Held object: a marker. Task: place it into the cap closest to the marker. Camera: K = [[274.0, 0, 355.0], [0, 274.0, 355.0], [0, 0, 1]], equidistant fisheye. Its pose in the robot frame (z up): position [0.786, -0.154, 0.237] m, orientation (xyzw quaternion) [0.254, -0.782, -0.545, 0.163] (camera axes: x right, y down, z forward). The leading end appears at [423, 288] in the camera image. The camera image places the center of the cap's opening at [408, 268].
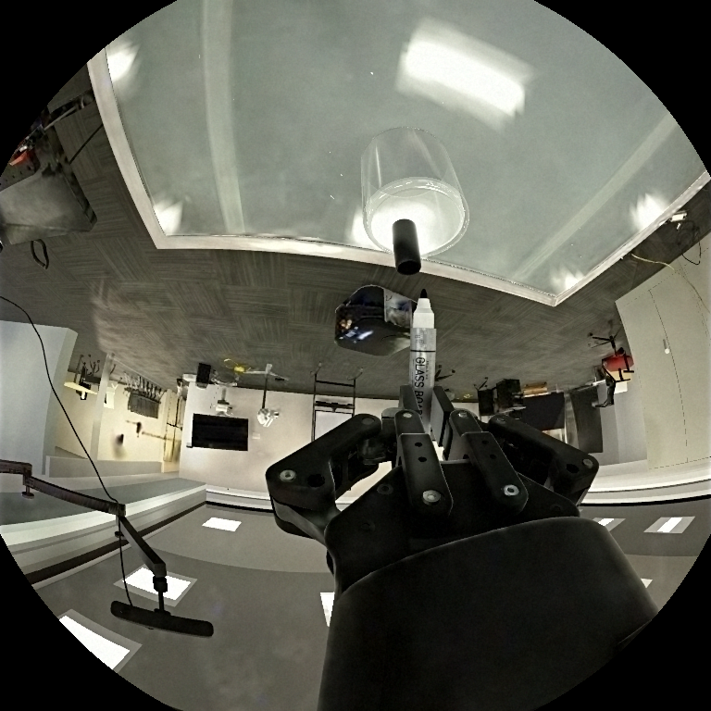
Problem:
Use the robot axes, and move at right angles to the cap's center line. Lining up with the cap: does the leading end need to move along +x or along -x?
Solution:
+x
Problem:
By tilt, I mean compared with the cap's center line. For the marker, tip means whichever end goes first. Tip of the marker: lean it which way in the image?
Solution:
Left
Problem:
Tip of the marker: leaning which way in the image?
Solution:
Right
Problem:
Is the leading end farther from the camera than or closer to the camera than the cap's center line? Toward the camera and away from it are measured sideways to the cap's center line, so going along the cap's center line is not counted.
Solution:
farther
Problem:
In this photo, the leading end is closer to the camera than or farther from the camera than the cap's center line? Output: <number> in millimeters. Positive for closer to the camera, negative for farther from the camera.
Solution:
-4
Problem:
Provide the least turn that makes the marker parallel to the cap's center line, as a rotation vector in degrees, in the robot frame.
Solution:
[20, 14, 0]
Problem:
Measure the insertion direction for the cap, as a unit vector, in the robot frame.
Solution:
[0.00, 0.00, -1.00]
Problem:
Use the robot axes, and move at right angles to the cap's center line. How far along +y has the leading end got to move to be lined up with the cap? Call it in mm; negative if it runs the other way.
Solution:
+3
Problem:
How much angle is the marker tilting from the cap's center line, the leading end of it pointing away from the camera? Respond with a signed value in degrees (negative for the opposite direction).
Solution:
-24
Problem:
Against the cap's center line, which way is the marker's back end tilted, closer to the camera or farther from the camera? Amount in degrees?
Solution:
farther, 24 degrees
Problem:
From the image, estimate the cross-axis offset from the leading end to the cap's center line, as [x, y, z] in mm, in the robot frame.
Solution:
[8.2, 3.3, 0.0]
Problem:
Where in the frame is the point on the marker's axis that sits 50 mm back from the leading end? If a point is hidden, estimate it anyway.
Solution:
[422, 371]
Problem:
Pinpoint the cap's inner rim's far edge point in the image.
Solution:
[409, 274]
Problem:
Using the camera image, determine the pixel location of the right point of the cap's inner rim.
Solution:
[419, 267]
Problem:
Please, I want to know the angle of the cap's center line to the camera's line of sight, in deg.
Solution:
51 degrees
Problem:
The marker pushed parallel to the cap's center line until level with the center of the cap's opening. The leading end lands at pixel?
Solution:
[421, 270]
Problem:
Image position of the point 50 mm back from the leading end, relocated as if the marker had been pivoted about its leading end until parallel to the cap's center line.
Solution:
[431, 367]
